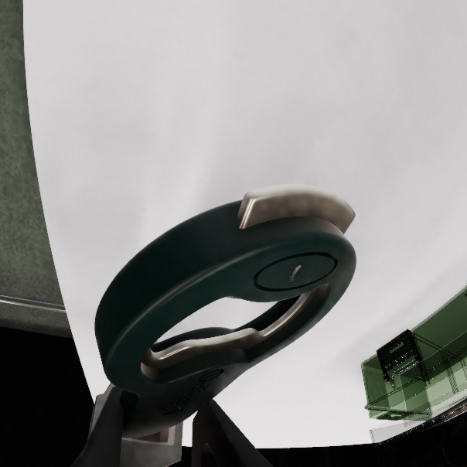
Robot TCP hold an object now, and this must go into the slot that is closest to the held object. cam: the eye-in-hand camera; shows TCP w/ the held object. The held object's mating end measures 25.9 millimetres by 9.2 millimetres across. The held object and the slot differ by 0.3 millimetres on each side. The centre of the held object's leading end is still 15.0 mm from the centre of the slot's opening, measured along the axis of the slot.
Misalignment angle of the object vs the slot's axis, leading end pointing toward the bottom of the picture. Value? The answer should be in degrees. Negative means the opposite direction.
1

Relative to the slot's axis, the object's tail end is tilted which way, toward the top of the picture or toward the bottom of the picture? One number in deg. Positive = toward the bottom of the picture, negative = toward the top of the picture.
-1

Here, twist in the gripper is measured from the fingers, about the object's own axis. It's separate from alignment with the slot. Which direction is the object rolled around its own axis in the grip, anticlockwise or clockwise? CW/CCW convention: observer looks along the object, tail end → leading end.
anticlockwise

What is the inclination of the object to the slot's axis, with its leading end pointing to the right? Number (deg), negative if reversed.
1

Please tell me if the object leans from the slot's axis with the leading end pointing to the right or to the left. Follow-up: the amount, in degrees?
right, 1°

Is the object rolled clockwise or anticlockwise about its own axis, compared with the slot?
anticlockwise

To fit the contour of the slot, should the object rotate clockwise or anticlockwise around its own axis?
clockwise

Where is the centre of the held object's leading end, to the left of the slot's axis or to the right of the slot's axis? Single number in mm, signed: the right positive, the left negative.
-1

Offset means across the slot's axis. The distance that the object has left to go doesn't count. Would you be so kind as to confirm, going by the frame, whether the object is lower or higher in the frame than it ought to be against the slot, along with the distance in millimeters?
Lower, 2 mm

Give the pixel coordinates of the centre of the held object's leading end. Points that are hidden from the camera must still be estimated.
(144, 424)

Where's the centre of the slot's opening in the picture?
(138, 428)

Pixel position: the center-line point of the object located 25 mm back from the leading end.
(161, 404)

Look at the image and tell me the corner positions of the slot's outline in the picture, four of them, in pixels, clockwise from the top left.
(109, 412), (169, 422), (167, 443), (105, 434)

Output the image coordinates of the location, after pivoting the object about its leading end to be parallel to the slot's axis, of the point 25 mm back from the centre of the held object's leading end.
(162, 405)

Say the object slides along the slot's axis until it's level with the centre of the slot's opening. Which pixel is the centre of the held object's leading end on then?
(136, 432)
